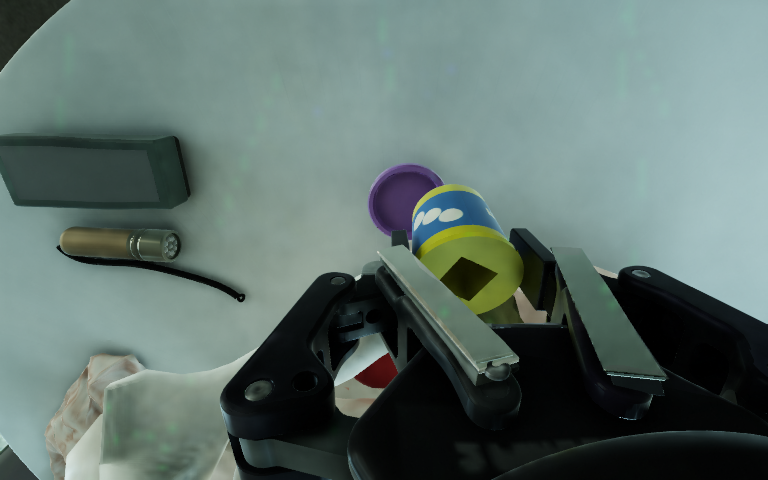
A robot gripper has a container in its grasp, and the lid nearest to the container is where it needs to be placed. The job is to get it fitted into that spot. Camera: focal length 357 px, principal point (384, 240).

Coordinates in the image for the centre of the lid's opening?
(407, 205)

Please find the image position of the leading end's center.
(448, 214)

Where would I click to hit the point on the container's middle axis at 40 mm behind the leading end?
(462, 266)

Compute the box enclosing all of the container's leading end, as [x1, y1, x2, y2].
[412, 182, 485, 242]

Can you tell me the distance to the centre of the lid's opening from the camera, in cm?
22.7 cm

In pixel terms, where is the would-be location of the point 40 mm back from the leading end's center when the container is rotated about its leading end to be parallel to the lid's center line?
(457, 250)

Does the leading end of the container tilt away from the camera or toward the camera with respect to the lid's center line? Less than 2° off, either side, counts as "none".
Toward

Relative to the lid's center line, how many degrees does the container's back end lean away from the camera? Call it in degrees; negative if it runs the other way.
13

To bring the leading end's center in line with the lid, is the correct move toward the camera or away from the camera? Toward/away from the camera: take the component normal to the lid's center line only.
Away

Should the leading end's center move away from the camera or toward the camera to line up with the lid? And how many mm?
Away, 5.7 mm

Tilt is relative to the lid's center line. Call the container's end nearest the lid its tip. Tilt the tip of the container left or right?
Right
